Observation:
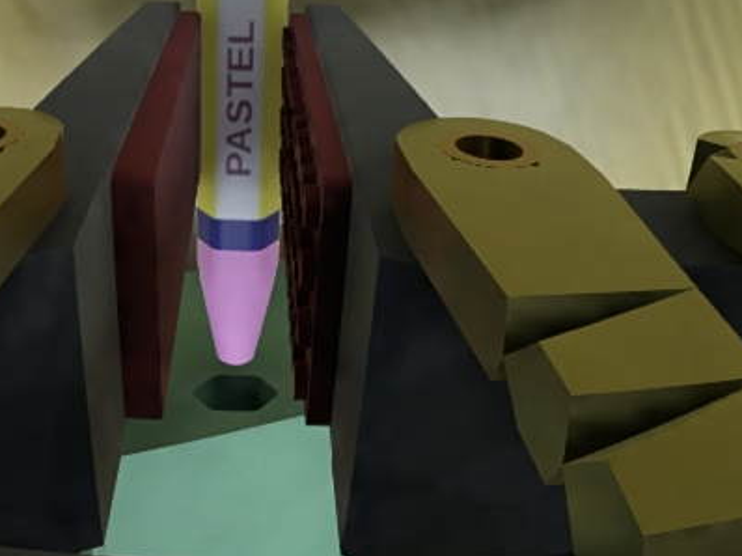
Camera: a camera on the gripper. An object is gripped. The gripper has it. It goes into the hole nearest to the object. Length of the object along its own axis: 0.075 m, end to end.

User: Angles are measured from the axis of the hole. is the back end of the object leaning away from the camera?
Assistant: no
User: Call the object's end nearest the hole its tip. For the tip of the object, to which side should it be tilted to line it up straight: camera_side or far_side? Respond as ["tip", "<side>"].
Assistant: ["tip", "camera_side"]
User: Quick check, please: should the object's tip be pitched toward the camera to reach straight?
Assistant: Yes
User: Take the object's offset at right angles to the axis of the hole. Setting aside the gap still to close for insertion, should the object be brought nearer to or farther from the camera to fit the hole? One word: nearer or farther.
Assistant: nearer
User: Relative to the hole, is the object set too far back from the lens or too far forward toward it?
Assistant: Too far back from the lens, 3.1 mm.
